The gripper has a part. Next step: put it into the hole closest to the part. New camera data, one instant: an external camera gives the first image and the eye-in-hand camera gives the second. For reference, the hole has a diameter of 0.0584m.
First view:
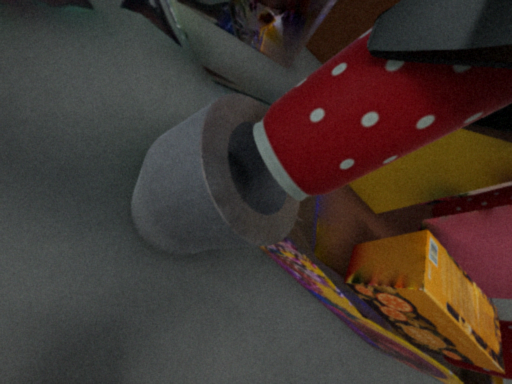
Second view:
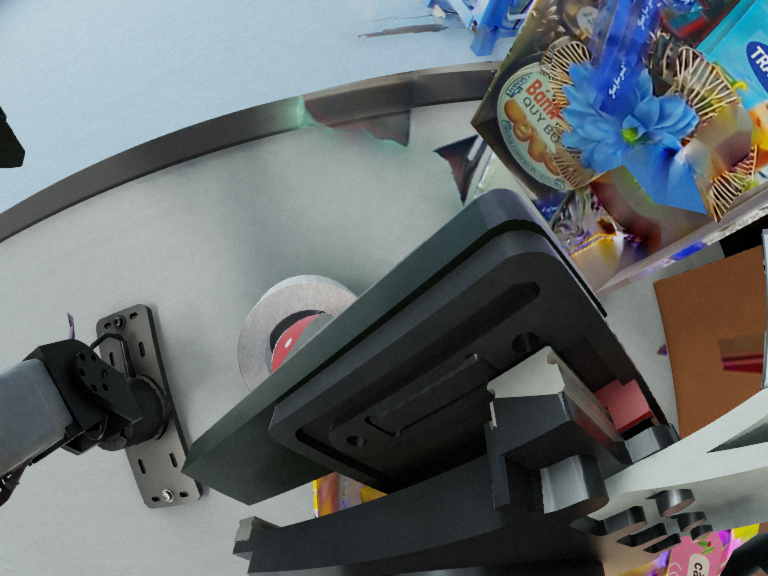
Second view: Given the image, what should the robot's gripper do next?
Swing the part's back end 17.4 degrees left and 5.9 degrees farther from the camera, pivoting on its leading end. Shift the part 1.0 mm left. Then slide it straight in.
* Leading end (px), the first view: (281, 161)
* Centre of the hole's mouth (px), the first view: (262, 167)
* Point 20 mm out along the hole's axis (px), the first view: (290, 158)
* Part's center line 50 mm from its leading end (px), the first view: (365, 108)
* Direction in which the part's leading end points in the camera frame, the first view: [-0.78, 0.45, 0.44]
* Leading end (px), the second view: (314, 362)
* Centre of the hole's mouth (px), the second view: (311, 356)
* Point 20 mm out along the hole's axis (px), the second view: (313, 365)
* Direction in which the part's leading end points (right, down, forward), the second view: [-0.49, 0.04, 0.87]
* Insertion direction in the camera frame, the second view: [-0.22, -0.10, 0.97]
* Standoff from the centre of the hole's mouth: 13.6 mm
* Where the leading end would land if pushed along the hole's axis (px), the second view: (313, 356)
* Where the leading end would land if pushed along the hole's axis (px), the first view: (263, 167)
